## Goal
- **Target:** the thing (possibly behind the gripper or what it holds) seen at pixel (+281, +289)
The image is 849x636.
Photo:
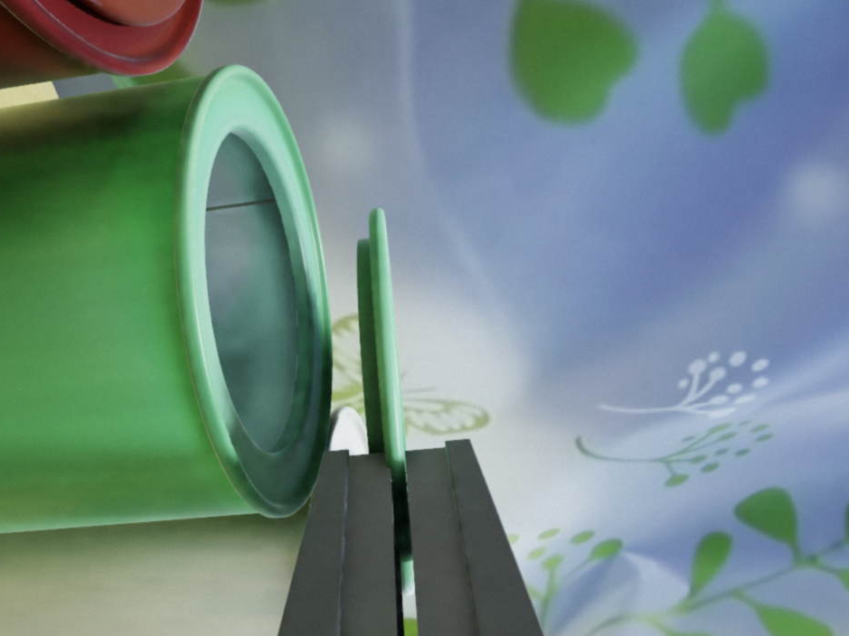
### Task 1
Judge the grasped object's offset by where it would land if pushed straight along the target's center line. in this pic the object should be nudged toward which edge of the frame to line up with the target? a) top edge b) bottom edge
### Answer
a
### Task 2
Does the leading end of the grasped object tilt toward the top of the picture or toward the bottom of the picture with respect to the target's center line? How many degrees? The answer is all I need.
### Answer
Up, 1°
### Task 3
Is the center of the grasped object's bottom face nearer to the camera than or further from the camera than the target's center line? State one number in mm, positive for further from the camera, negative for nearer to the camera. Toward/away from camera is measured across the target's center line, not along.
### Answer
3
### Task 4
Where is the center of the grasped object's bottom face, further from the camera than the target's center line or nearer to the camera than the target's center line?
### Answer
Further
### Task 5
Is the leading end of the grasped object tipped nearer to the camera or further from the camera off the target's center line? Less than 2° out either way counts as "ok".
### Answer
Nearer
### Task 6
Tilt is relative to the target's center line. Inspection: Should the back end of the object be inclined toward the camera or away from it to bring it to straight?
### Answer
The back end should be inclined 7° toward the camera.
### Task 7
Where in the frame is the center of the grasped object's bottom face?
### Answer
(373, 395)
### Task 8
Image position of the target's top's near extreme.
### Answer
(190, 273)
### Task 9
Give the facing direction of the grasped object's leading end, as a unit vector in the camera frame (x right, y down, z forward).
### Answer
[-1.00, 0.09, 0.01]
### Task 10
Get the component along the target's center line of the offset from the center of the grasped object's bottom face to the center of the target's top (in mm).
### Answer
19 mm
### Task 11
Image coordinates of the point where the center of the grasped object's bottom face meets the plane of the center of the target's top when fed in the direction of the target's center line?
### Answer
(296, 402)
